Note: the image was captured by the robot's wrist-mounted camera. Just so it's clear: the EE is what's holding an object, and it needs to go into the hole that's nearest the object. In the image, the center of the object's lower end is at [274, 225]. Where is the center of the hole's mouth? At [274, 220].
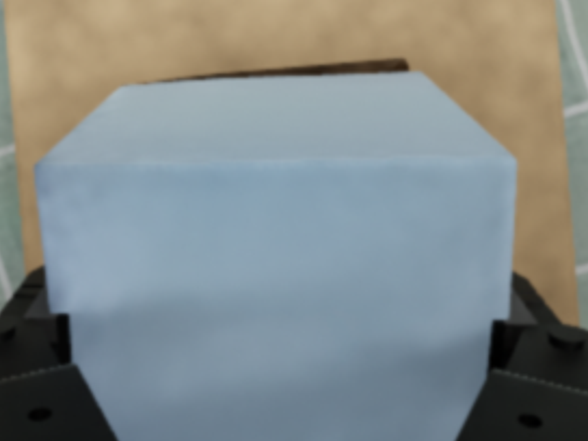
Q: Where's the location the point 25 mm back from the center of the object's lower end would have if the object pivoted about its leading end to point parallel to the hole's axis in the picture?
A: [274, 235]
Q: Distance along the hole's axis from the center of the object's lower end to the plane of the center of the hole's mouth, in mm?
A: Unclear from nearly end-on: about 6 to 27 mm. A side view would help.
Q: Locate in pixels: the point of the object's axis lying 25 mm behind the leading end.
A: [275, 266]
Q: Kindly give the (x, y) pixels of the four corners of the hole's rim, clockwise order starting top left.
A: [116, 80], [408, 57], [431, 358], [140, 381]
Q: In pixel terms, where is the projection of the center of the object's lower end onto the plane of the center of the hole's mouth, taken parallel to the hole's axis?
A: [275, 221]
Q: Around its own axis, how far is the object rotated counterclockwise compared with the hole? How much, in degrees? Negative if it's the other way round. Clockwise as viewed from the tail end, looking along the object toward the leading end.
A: -3
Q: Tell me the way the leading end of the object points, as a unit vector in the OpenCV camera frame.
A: [0.00, -0.27, 0.96]
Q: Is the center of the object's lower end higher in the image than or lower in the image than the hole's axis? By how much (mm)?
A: 0 mm
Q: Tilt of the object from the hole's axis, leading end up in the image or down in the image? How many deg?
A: 15° up
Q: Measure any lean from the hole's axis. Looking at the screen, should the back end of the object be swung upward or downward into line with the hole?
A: upward
